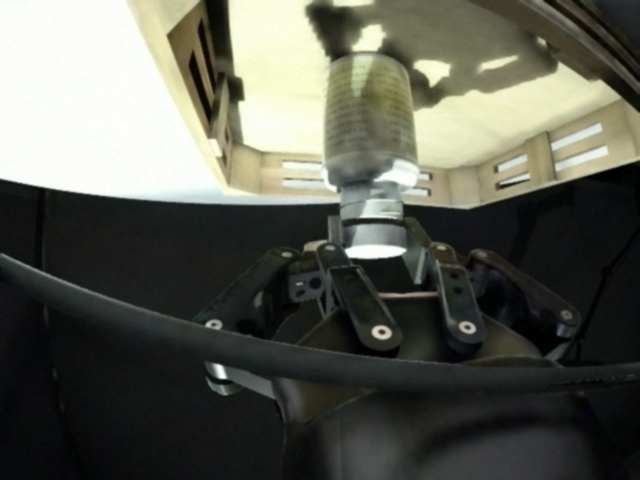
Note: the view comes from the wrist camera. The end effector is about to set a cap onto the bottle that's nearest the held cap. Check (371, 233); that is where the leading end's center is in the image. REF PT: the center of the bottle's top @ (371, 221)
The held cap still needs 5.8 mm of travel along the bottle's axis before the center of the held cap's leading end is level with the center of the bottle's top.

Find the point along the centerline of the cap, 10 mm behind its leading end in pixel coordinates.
(372, 250)

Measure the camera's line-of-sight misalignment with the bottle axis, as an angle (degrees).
82

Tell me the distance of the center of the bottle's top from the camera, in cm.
16.8 cm

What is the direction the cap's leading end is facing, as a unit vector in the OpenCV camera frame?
[0.01, -0.98, 0.22]

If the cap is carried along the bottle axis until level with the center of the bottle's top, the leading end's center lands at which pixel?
(371, 222)

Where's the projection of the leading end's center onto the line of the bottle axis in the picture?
(371, 232)

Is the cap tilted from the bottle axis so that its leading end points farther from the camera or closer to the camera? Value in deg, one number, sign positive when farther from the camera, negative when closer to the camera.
8

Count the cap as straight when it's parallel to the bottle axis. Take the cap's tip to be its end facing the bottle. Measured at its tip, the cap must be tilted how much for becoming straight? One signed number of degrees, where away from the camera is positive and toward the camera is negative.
-8°

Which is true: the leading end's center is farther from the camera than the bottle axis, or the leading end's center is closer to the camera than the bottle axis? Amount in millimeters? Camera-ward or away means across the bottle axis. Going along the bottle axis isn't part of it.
Hard to tell from this view: probably between 1.0 mm closer and 16.0 mm farther. I'd look again from closer, or from another side.

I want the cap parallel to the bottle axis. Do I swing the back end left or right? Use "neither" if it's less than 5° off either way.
neither
